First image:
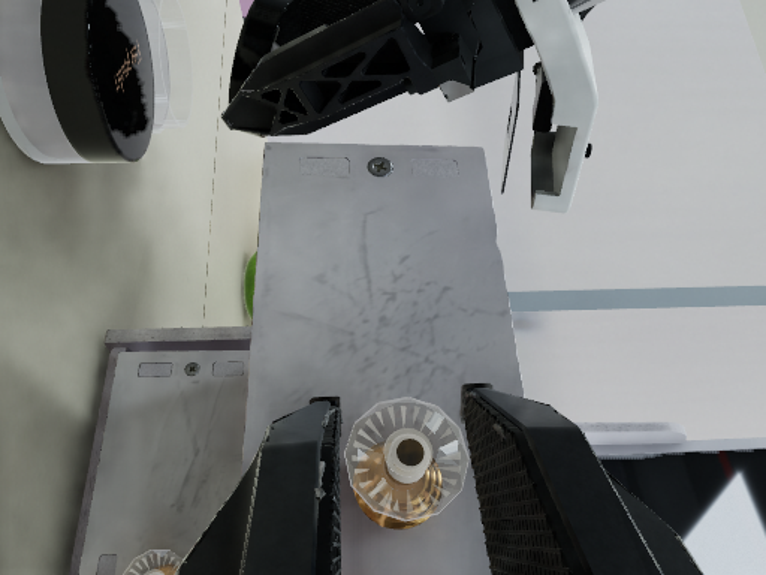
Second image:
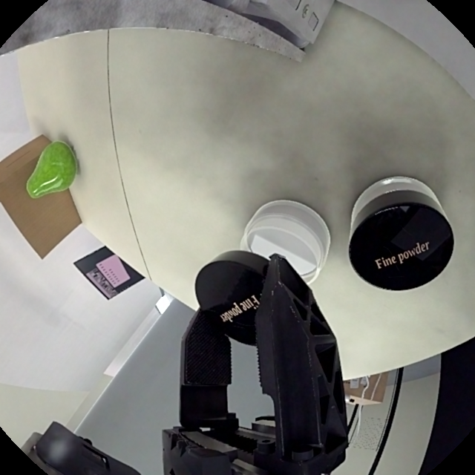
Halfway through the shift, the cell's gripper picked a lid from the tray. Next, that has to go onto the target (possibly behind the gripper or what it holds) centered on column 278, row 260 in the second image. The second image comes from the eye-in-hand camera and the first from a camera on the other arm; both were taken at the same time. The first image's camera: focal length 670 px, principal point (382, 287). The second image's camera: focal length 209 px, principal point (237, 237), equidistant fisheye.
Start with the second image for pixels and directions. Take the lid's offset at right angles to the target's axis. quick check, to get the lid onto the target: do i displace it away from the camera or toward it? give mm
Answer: toward the camera, 3.5 mm

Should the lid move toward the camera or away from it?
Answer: toward

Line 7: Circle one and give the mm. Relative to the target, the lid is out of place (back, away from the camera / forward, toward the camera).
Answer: Back, away from the camera, 3.5 mm

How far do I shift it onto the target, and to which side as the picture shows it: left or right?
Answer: 5.1 mm to the right

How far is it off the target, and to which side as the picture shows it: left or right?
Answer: 5.1 mm to the left

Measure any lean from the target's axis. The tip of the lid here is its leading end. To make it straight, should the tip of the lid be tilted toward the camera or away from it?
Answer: The tip should be tilted 17° toward the camera.

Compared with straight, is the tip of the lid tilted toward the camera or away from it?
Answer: The tip is tilted 17° away from the camera.

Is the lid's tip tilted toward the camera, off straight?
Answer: No.

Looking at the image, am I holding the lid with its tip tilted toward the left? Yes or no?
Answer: No
